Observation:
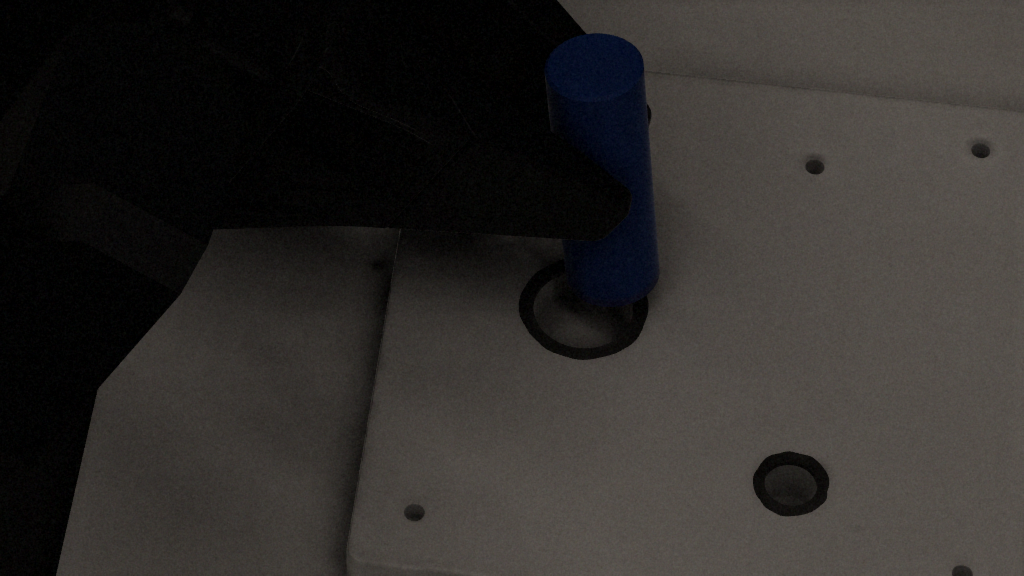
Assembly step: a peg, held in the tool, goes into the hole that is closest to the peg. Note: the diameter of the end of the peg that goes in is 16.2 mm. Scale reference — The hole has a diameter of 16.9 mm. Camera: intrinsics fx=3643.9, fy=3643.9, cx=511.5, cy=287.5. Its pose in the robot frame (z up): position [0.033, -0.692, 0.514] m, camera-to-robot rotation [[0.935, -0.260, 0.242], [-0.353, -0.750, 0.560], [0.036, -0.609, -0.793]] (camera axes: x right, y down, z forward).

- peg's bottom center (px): (612, 274)
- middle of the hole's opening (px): (583, 308)
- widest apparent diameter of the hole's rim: 99 px
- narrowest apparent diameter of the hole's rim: 78 px
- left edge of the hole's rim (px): (533, 303)
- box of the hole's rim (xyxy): [534, 269, 632, 347]
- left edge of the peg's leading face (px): (566, 274)
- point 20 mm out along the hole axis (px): (589, 235)
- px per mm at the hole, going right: 5.8
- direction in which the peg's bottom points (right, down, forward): [0.08, 0.69, 0.72]
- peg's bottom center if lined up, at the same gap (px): (583, 299)
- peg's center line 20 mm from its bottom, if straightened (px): (619, 201)
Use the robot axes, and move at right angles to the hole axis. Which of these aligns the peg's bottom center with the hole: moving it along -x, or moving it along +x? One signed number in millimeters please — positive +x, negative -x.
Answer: -6.7
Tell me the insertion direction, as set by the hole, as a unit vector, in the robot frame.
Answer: [0.00, 0.00, -1.00]
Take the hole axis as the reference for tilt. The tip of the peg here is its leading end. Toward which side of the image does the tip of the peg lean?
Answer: Right
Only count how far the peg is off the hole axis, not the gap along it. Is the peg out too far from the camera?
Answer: Yes
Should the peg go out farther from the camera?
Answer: No
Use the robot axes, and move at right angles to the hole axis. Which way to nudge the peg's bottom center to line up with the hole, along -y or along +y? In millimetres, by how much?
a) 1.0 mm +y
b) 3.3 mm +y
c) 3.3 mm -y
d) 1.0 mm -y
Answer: c
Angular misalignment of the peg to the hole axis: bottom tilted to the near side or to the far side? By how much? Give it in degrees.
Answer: 5° to the near side
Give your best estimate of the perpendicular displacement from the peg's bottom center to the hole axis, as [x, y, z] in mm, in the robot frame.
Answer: [-6.7, -3.3, 0.0]
